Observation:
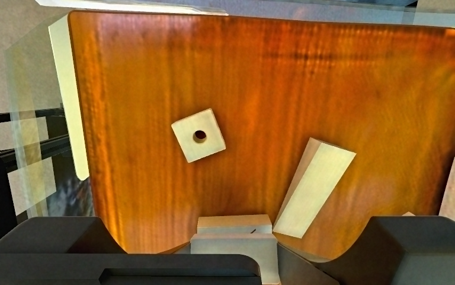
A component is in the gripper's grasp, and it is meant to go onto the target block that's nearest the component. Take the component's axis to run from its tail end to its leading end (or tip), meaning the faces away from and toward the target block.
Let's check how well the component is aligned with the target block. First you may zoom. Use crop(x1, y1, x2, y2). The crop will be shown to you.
crop(170, 155, 300, 285)
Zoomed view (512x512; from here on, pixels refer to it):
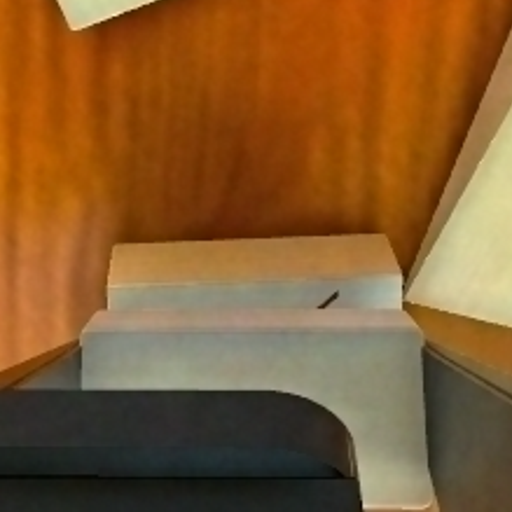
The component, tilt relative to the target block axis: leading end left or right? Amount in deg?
right, 1°
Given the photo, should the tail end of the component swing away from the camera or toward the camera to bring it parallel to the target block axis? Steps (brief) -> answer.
If it were straight, the component would be seen about 43° from end-on
It's seen about 17° from end-on
Its tail end leans 43 - 17 = 26° toward the camera, so its leading end points away from the camera
Final answer: away
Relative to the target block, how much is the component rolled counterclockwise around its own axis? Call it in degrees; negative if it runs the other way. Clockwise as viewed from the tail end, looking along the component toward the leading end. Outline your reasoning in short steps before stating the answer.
Across its leading end, its midline runs from [92, 388] to [411, 388]
Matched to the target block, that would run from [92, 390] to [411, 386]
So it's rolled about 1° clockwise
Final answer: -1
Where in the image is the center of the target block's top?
[256, 342]
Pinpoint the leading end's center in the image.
[251, 388]
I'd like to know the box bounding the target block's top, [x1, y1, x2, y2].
[104, 272, 405, 409]
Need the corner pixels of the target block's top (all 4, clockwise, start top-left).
[104, 285], [405, 272], [399, 395], [111, 409]
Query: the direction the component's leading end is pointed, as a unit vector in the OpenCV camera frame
[0.02, 0.21, 0.98]
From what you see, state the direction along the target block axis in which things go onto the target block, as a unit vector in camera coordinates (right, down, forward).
[-0.05, -0.24, 0.97]
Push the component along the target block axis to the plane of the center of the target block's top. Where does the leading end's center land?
[246, 342]
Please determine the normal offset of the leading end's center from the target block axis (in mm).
2.0 mm
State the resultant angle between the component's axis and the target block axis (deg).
26°
